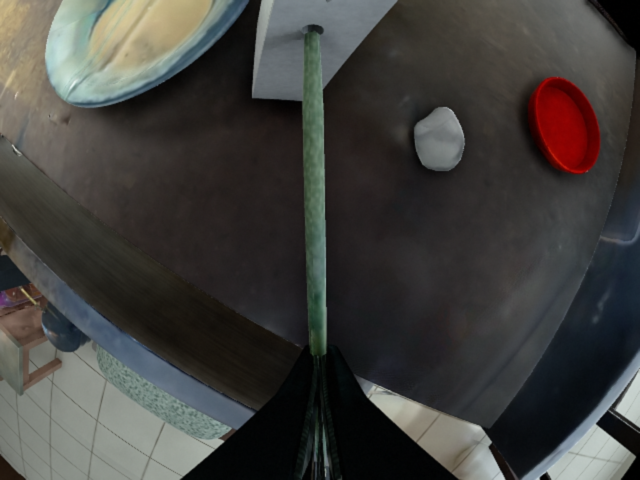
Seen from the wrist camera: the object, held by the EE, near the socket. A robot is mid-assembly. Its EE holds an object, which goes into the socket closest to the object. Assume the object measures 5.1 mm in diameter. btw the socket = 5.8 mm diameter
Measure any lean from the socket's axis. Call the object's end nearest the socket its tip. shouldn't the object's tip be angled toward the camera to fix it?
no
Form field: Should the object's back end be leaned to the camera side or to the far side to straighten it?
The back end should be leaned 9° to the camera side.
